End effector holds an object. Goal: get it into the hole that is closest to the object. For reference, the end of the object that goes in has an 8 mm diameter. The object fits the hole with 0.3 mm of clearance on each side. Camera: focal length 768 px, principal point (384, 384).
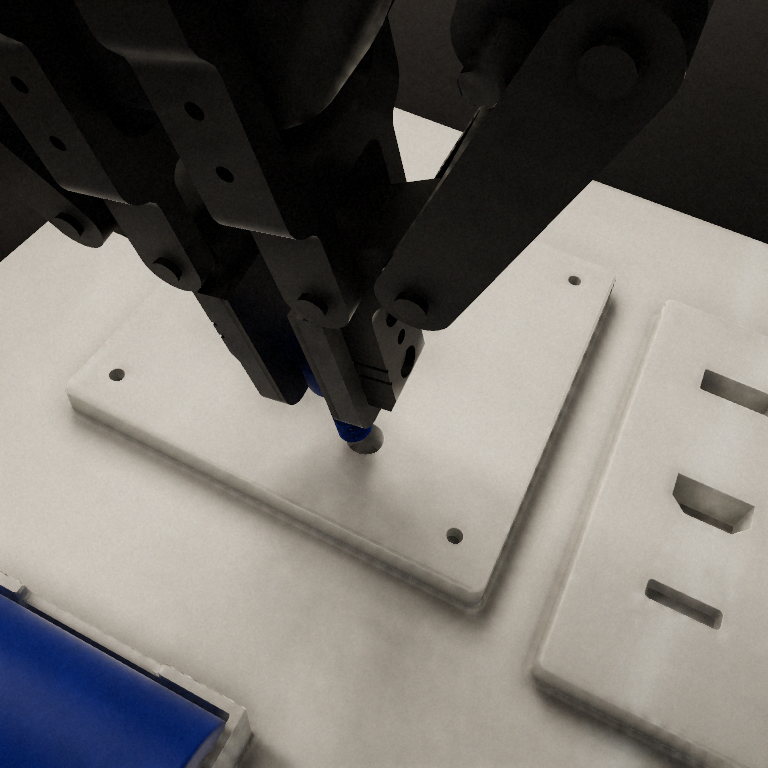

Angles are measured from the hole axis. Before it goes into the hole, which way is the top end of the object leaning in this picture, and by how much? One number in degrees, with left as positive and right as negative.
15°

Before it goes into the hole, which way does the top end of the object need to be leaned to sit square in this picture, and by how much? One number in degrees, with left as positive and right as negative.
-15°

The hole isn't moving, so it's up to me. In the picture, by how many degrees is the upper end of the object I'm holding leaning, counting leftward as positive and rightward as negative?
15°

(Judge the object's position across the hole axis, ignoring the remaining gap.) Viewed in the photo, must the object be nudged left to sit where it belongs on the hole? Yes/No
No

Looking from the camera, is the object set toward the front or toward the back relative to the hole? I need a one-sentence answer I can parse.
It is set toward the front.

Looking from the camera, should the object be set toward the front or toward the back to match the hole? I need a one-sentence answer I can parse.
It should be set toward the back.

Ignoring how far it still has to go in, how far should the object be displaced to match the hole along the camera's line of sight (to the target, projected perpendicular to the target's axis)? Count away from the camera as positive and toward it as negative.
+0.9 mm
